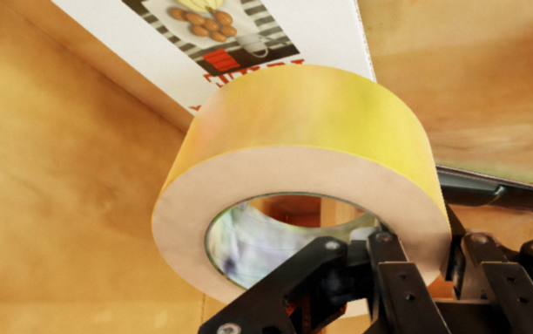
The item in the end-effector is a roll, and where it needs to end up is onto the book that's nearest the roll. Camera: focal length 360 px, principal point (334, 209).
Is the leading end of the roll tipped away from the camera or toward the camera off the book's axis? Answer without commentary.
away

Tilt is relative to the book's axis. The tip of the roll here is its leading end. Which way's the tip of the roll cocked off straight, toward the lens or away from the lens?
Away

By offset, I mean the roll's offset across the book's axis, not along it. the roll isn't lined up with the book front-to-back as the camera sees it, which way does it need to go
forward, toward the camera

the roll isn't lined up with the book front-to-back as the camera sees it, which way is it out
back, away from the camera

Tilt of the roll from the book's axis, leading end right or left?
right

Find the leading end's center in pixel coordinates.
(310, 179)

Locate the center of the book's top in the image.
(268, 90)

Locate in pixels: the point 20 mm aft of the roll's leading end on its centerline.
(306, 210)

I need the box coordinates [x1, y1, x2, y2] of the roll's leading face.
[187, 64, 431, 248]

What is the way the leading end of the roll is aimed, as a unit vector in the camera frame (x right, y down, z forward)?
[0.03, -0.76, 0.65]

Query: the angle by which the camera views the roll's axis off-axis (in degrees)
44.7

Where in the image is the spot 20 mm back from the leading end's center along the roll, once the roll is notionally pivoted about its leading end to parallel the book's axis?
(308, 219)

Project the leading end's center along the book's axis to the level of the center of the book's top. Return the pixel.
(312, 99)

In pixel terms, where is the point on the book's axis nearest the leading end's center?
(262, 173)
